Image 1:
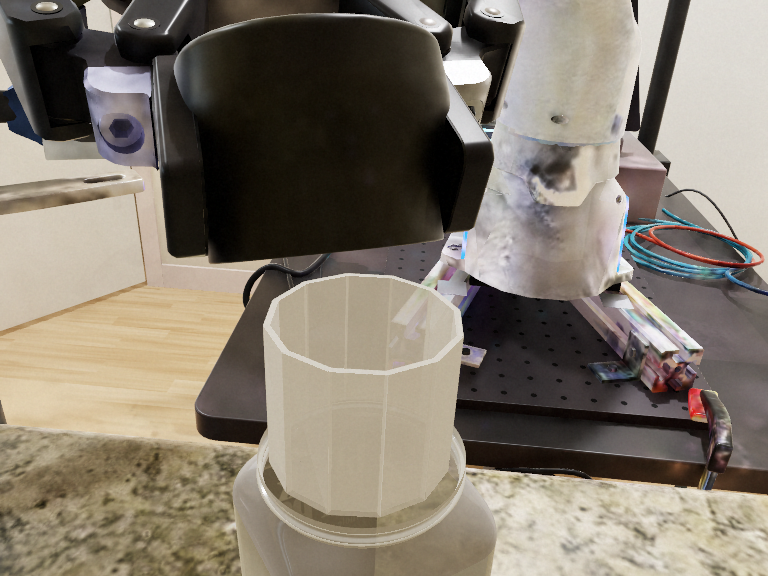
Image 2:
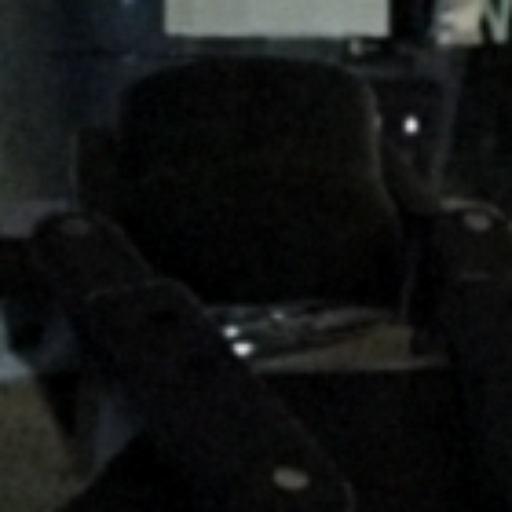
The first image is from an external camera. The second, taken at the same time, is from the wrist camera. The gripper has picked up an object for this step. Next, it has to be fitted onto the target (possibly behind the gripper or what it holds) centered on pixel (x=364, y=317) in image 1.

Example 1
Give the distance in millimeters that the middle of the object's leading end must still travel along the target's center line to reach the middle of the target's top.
13.4 mm
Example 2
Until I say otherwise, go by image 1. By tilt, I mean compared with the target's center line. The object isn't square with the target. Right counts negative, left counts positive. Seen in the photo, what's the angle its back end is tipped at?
7°
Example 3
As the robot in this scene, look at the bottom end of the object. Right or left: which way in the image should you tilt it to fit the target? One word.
left
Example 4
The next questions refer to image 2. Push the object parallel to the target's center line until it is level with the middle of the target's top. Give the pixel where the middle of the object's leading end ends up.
(245, 32)
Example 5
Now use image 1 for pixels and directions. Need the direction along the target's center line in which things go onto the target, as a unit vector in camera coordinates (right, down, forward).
[-0.04, 0.88, 0.46]
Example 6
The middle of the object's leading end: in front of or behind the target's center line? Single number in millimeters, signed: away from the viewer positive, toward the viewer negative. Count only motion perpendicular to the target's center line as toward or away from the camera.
+2.9
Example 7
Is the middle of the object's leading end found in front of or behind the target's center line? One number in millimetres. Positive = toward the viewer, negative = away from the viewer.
-2.9
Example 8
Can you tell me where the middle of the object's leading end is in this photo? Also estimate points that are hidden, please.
(328, 252)
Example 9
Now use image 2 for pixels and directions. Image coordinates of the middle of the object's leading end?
(244, 107)
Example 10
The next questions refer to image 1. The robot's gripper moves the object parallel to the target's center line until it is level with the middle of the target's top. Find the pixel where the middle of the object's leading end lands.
(327, 310)
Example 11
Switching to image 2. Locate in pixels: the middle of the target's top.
(275, 34)
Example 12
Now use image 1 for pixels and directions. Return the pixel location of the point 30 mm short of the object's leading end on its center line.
(312, 102)
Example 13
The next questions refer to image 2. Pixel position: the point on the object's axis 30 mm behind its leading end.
(251, 274)
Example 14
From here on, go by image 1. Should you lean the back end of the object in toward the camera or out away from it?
toward
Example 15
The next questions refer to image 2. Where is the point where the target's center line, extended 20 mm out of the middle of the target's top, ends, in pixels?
(273, 142)
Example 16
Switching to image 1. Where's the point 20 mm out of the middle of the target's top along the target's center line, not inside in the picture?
(367, 228)
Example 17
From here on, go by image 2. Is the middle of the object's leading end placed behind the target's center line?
no
